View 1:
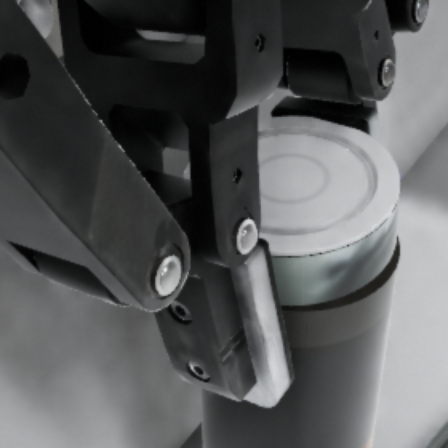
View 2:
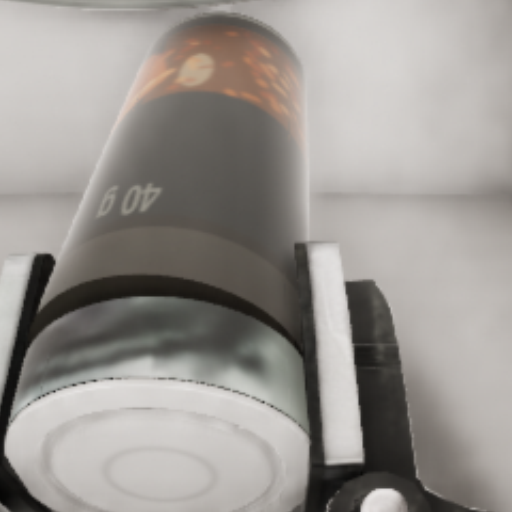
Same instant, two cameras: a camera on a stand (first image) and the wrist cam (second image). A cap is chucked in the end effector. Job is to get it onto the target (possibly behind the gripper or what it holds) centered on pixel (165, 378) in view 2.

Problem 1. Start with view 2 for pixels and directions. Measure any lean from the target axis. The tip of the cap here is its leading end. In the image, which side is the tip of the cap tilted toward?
Left
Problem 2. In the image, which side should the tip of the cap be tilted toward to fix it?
Right
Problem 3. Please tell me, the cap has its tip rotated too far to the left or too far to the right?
Too far to the left.
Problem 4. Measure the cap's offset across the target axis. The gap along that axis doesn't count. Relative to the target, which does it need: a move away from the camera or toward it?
toward
